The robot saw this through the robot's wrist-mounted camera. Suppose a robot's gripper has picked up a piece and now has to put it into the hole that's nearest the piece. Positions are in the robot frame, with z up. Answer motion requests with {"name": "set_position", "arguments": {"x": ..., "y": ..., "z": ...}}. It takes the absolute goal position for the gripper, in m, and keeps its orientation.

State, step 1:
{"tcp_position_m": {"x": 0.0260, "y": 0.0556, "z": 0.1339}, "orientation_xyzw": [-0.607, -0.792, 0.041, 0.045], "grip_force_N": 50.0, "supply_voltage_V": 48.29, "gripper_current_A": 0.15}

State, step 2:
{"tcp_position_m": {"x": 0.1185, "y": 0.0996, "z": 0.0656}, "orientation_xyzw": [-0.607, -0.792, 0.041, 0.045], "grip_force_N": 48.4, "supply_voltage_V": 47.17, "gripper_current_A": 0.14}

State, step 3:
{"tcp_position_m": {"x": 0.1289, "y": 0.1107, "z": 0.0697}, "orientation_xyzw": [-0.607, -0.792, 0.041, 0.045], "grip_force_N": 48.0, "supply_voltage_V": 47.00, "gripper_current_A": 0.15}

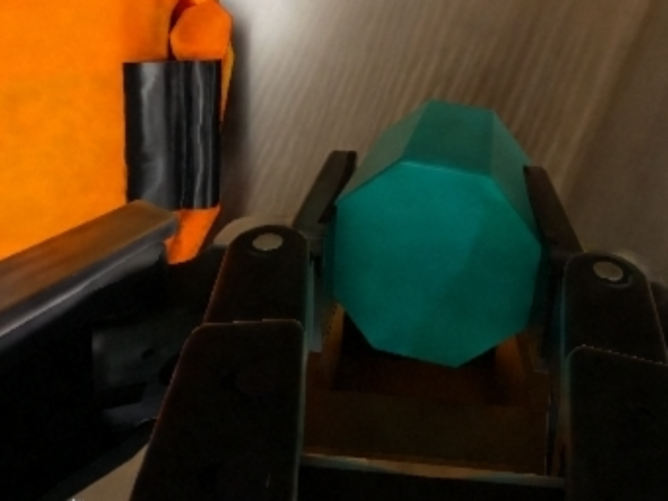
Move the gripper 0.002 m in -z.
{"name": "set_position", "arguments": {"x": 0.1289, "y": 0.1107, "z": 0.0677}}

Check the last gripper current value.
0.15 A
